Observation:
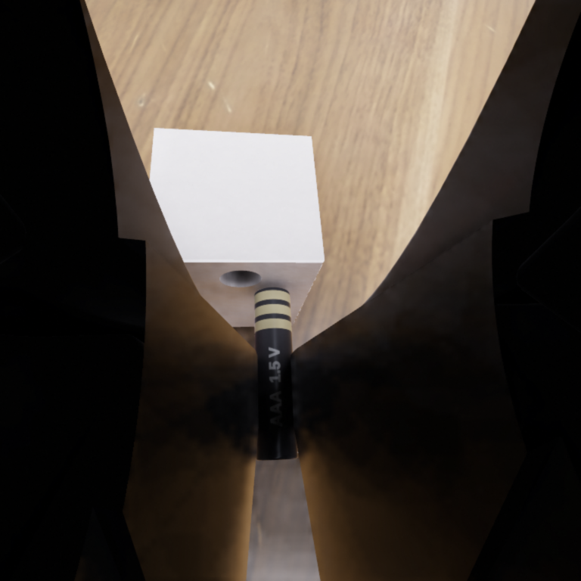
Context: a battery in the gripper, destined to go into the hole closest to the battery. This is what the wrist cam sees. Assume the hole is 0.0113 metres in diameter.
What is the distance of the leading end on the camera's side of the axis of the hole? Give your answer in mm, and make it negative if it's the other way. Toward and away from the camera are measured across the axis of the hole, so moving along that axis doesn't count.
-6.3
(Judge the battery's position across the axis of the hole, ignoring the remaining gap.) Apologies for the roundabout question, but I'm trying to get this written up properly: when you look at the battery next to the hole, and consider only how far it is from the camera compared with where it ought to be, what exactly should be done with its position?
Move it closer to the camera
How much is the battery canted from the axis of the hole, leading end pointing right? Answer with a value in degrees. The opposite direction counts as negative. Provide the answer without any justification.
1
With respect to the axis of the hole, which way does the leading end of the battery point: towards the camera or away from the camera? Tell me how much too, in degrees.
1 degree away
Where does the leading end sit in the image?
(271,290)
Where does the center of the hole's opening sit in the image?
(240,279)
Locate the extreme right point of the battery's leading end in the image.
(289,290)
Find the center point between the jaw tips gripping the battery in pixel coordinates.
(272,369)
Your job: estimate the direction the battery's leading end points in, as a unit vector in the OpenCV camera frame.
[-0.05, -0.92, 0.39]
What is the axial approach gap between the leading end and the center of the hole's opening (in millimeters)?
1.1
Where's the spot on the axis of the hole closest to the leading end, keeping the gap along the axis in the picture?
(240,282)
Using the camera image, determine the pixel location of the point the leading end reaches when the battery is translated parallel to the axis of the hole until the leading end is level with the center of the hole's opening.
(271,287)
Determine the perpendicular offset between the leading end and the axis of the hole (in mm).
10.6
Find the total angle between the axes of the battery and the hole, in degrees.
2
